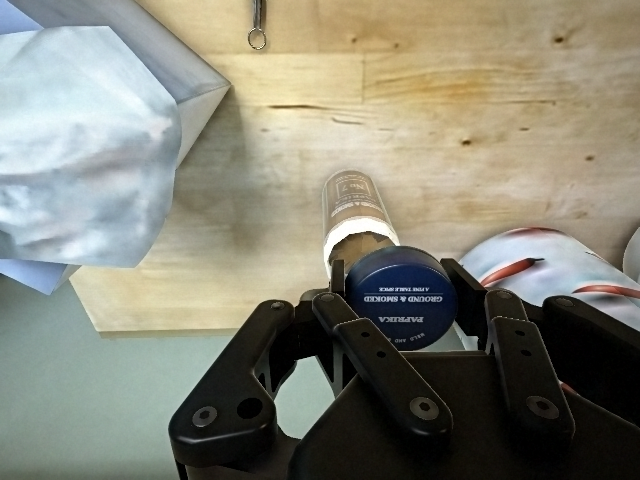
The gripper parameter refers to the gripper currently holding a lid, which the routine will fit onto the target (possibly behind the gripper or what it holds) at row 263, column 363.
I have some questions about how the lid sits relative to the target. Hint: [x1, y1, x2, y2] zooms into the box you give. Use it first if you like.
[270, 190, 490, 410]
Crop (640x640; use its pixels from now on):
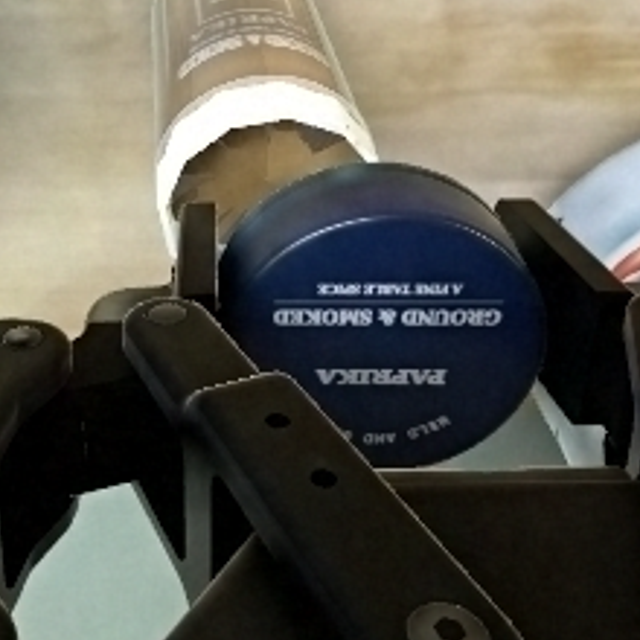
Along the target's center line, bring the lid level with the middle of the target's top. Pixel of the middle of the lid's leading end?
(331, 201)
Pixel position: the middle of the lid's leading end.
(363, 297)
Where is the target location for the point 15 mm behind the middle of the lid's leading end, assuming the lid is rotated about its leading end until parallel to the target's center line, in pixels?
(384, 359)
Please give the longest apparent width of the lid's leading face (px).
308 px
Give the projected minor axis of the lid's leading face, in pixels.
251 px
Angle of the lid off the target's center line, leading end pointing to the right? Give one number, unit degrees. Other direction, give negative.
1
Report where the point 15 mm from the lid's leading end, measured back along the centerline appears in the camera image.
(381, 351)
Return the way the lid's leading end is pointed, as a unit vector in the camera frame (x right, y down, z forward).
[0.03, -0.42, 0.91]
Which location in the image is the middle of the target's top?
(273, 212)
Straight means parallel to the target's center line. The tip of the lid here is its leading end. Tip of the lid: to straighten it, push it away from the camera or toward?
Toward
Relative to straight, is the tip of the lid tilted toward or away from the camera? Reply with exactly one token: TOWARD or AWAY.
AWAY
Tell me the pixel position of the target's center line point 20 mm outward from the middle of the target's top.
(288, 275)
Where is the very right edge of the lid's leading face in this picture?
(517, 259)
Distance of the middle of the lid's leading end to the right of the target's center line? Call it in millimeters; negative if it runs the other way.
11.6
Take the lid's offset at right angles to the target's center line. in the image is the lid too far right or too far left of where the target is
too far right
